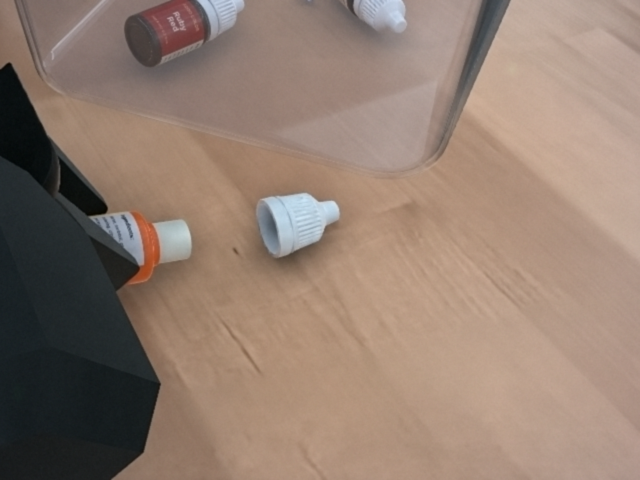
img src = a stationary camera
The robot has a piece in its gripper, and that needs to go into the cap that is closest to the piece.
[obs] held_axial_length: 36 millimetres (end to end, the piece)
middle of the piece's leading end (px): [183, 239]
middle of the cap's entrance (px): [268, 228]
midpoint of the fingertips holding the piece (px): [106, 252]
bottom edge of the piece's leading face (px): [187, 258]
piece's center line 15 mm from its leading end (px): [129, 247]
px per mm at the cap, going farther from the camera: 1.1
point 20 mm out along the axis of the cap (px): [200, 247]
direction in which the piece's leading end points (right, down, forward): [0.85, -0.15, 0.51]
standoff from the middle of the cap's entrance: 24.2 mm
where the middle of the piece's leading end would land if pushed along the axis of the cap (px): [266, 216]
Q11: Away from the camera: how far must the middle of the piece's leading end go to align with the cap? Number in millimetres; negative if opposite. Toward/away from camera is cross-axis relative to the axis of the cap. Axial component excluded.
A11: 1.1
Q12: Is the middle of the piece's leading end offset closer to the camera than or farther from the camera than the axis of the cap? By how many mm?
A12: closer, 1.1 mm
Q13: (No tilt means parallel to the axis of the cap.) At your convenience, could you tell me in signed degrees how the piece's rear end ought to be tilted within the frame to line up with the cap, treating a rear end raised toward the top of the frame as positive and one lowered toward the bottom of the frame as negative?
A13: -6°
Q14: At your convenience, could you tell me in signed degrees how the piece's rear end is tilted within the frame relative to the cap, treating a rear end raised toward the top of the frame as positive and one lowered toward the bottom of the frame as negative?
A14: +6°
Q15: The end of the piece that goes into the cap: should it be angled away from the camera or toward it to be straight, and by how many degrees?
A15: Toward the camera, 9°
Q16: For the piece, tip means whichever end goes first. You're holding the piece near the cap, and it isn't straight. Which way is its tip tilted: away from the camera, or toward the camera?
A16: away
